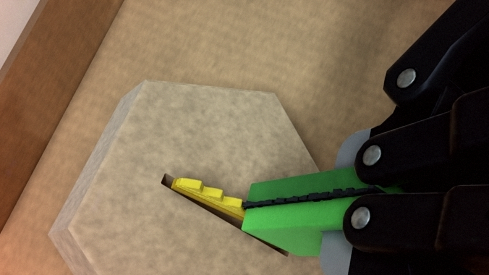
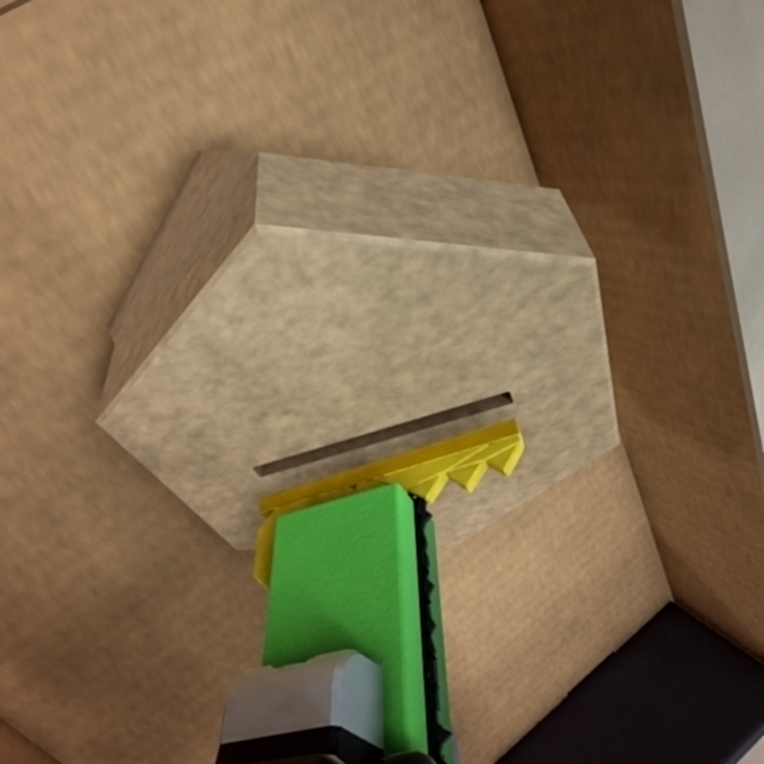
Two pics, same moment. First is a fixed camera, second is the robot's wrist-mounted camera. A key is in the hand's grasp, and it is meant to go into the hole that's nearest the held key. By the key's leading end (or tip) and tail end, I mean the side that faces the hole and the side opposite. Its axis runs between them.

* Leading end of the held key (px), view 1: (240, 215)
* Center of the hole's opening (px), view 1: (229, 217)
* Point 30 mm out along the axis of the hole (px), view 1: (291, 204)
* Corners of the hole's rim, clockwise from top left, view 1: (165, 172), (290, 247), (287, 257), (160, 183)
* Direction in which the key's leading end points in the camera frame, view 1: [-0.60, 0.18, 0.78]
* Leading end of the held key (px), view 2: (383, 463)
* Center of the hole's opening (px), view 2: (379, 436)
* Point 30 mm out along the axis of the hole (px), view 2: (397, 587)
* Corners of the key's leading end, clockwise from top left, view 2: (259, 497), (515, 416), (520, 426), (268, 504)
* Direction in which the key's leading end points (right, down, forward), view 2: [-0.03, -0.73, 0.69]
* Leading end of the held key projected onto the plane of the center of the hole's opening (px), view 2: (379, 434)
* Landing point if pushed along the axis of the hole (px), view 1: (228, 218)
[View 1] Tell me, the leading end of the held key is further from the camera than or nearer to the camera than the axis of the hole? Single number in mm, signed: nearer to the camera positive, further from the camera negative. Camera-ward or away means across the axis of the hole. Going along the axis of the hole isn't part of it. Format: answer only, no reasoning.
0.4
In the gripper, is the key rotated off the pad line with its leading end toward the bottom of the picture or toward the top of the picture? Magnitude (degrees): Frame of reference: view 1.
Hard to tell from this view: probably between 15 degrees up and 24 degrees down. I'd look again from closer, or from another side.
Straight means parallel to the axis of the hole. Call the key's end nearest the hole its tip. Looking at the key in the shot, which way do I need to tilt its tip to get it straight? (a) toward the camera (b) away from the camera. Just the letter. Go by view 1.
b
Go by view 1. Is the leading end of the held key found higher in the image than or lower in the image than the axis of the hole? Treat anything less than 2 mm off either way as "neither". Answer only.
neither
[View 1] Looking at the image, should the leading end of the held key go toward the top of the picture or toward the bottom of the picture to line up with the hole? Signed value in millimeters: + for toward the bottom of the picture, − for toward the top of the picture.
-0.2
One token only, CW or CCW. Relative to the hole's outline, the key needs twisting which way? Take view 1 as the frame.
CW
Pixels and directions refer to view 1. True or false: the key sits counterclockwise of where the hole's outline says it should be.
True.
